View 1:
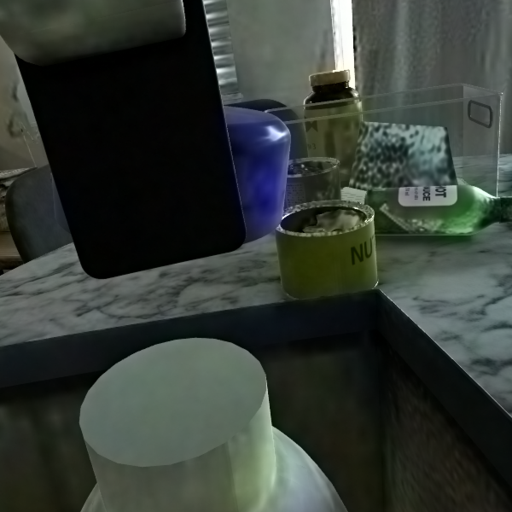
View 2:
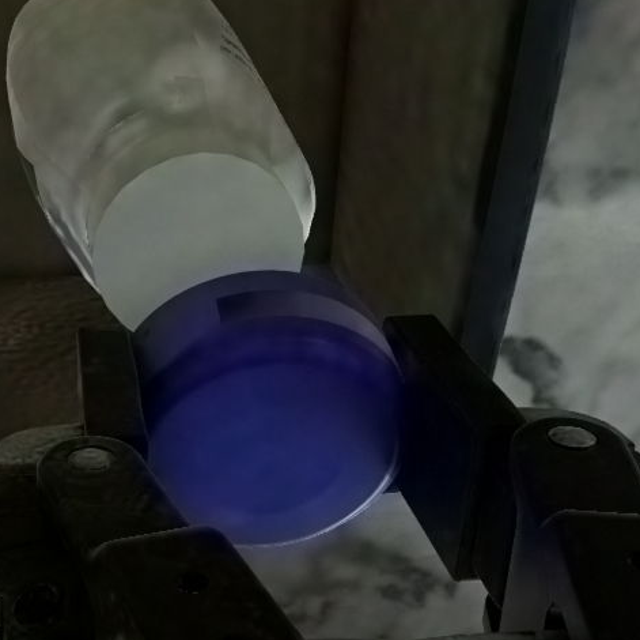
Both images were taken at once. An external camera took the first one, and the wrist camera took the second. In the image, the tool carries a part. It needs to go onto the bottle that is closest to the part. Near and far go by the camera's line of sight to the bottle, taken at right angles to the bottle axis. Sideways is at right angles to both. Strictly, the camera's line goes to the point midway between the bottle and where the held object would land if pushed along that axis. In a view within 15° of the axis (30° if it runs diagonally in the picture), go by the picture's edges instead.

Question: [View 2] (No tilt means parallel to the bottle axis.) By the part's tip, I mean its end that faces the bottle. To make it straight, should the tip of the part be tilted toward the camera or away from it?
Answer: The tip should be tilted 10° away from the camera.
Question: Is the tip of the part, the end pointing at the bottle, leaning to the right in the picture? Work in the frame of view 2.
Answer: Yes
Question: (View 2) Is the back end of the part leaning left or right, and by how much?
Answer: Left, 5°
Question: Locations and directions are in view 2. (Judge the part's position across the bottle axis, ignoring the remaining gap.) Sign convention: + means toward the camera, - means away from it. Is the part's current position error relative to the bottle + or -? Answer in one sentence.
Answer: The error is -.
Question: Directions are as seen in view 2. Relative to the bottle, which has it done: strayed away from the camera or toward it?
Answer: away
